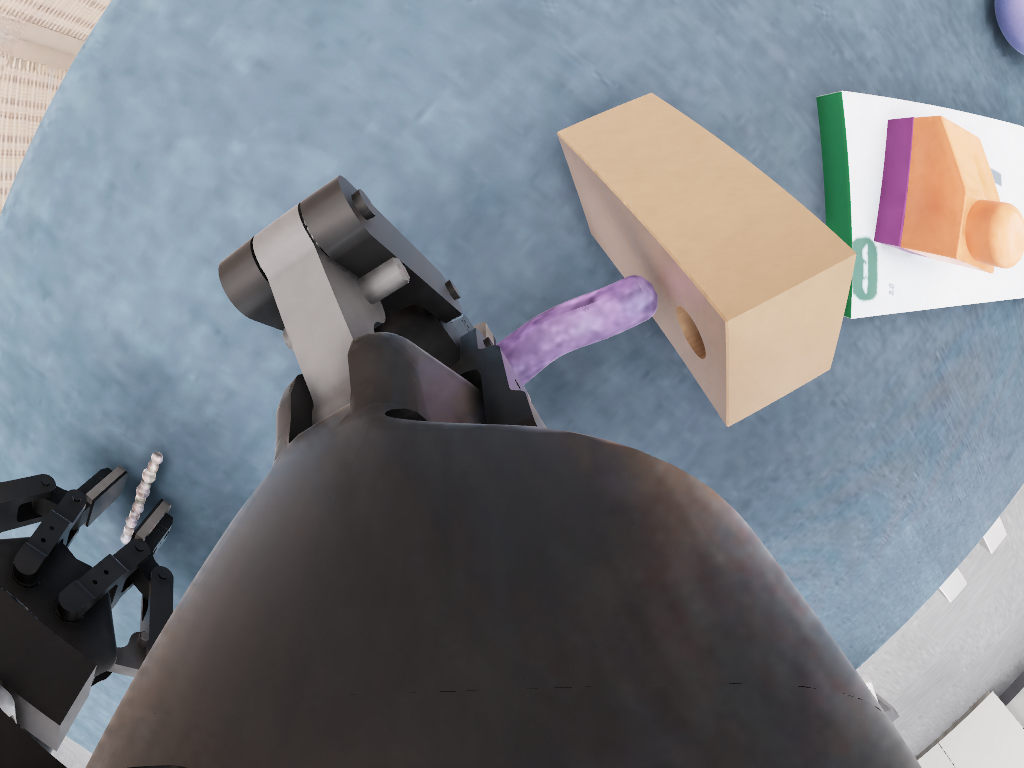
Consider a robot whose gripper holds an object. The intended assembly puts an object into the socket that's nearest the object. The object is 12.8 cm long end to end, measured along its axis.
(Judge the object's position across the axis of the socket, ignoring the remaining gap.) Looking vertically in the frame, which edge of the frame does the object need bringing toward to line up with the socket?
The bottom edge
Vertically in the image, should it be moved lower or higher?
Lower
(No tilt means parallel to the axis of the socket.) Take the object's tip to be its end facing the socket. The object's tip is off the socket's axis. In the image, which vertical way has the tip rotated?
Down
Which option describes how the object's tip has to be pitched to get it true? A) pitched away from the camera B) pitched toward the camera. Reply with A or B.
A
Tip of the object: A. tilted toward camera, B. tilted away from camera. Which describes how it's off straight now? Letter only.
A
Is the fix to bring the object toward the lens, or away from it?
Toward the lens, 6.3 mm.
